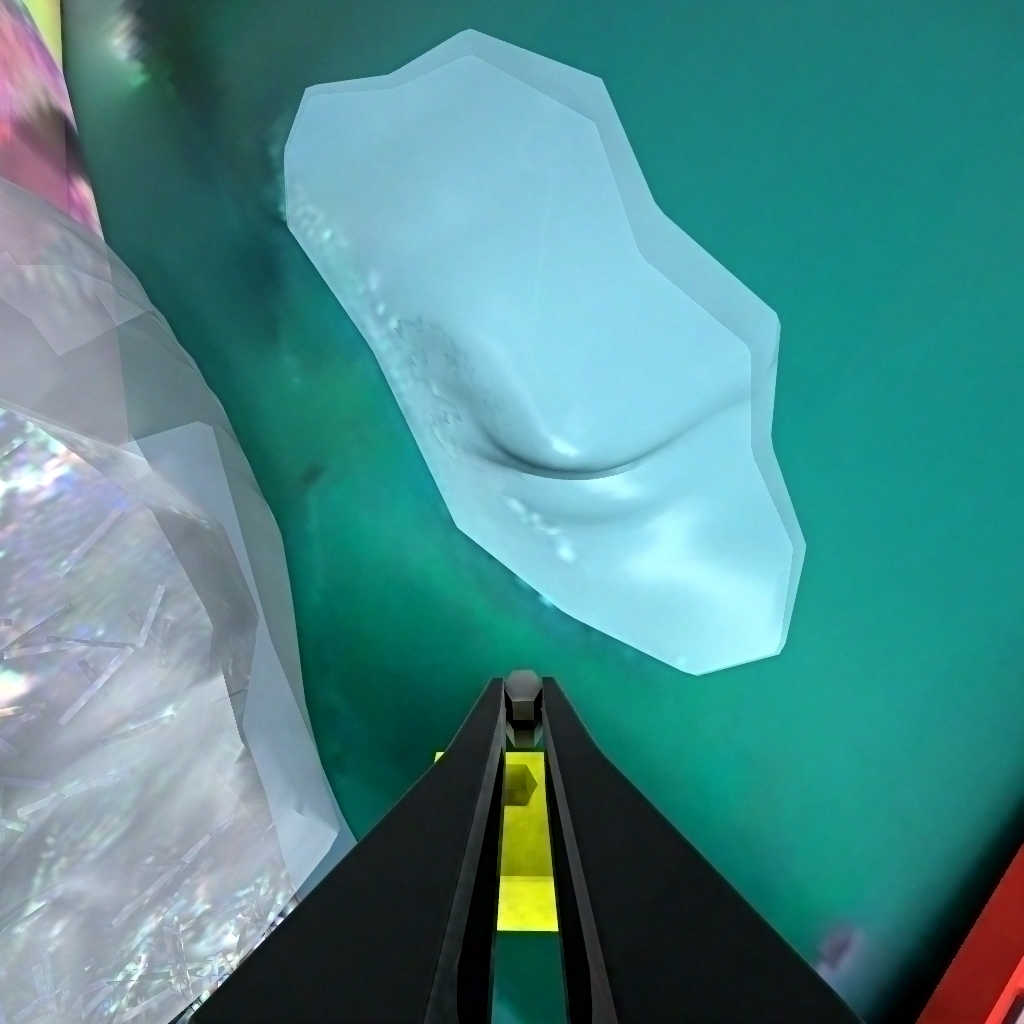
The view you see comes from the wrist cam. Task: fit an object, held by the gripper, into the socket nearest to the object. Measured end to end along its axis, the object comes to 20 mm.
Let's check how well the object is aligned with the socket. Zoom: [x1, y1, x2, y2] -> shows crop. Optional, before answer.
[420, 620, 630, 830]
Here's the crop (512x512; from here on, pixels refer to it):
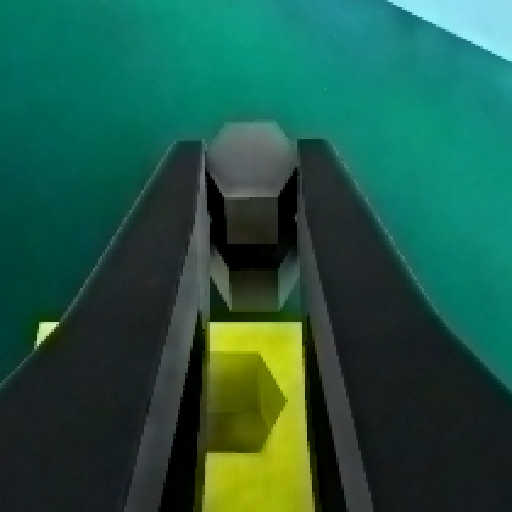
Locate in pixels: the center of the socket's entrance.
(231, 400)
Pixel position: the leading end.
(255, 275)
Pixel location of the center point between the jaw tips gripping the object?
(252, 186)
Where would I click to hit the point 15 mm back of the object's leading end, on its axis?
(251, 186)
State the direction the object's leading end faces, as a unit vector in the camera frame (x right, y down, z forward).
[0.04, 0.86, 0.51]
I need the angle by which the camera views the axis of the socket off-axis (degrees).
32
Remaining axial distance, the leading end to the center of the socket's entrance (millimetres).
22 mm
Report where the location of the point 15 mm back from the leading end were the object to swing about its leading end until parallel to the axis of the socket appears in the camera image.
(252, 175)
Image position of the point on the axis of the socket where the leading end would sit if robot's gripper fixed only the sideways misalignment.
(225, 271)
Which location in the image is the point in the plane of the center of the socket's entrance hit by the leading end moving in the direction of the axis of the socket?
(258, 404)
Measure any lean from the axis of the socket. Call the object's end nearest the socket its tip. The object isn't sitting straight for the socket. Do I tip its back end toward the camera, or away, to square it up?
Away
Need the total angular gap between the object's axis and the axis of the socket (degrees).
5
